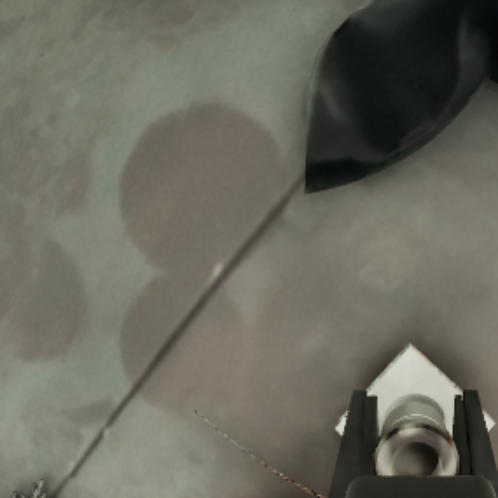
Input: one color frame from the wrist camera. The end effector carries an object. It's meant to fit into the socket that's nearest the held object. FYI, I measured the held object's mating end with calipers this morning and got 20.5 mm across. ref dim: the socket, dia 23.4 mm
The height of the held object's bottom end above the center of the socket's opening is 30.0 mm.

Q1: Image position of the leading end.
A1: [414, 433]

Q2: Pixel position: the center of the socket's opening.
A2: [414, 425]

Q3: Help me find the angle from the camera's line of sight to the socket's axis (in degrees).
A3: 12

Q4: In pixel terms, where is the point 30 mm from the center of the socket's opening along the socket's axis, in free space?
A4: [415, 444]

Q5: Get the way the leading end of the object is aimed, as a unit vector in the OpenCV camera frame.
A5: [0.09, -0.03, 1.00]

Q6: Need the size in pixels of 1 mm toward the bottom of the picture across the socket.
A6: 2.7

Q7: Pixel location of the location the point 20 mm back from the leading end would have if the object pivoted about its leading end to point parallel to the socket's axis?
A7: [415, 448]

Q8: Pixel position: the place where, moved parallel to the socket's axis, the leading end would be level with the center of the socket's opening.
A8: [412, 416]

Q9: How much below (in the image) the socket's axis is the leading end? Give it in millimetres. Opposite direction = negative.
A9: -3

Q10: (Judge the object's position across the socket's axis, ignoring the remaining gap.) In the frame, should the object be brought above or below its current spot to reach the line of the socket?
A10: Below

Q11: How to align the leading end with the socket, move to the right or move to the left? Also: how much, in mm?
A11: 1 mm right

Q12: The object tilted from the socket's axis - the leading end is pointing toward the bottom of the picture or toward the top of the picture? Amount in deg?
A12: 2 deg down

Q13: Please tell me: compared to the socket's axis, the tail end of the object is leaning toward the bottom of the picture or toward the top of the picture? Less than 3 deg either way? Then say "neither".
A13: neither
